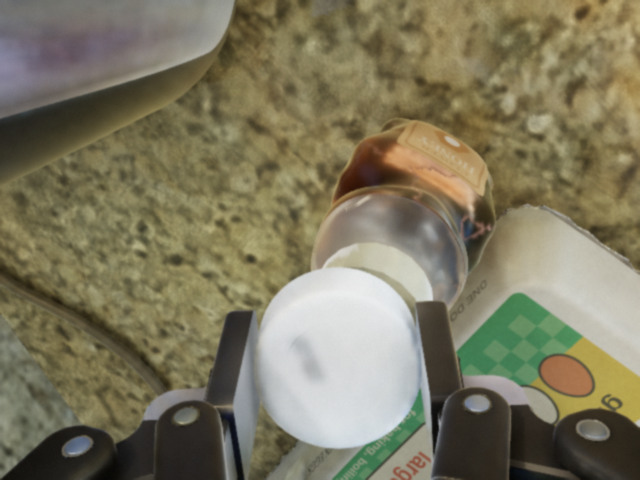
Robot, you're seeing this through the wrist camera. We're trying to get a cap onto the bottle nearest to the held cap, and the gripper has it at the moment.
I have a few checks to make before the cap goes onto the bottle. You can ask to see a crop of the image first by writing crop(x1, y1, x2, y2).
crop(170, 180, 470, 480)
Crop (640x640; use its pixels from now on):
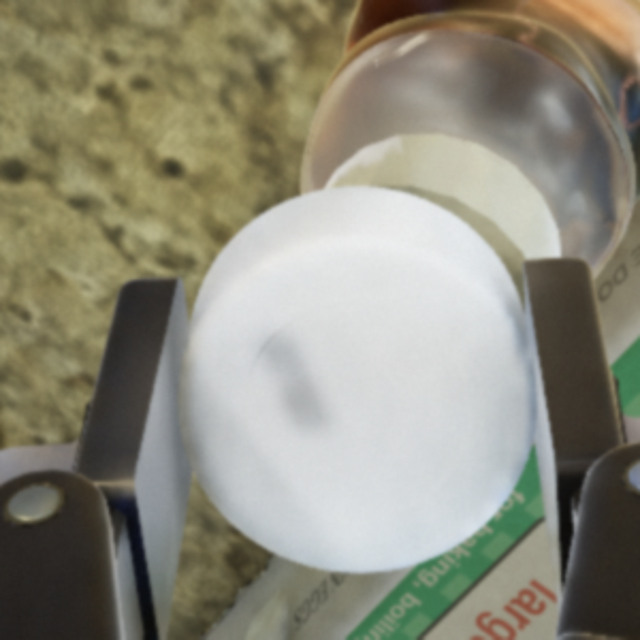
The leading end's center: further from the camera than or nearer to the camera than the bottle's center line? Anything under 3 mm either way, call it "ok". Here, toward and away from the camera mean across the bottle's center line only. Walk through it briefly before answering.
Leading end at (357, 349), bottle at (409, 308)
Gap along the axis ≈ 13.7 mm
Pushed straight on, it lands at (385, 293)
Its miss has a component of 3.2 px nearer to the camera
Scale that way ≈ 6.45 px/mm
Offset = 3.2 / 6.45 = 0.5 mm
=> ok
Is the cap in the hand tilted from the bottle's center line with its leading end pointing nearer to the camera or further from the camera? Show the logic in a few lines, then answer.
Leading end at (357, 349)
10 mm back along its center line: (357, 380)
If it were straight, that would be at (335, 395)
The difference has a component of 20.0 px nearer to the camera
At about 7.0 px/mm, that's 20.0 / 7.0 = 2.9 mm
Its back end leans asin(2.9 / 10) = 17° that way, so its leading end points further from the camera
=> further
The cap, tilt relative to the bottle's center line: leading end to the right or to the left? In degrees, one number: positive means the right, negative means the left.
-9
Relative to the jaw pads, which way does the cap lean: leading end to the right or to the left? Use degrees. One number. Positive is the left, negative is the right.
+1
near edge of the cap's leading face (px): (419, 196)
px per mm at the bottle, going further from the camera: 6.4
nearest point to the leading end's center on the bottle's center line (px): (383, 365)
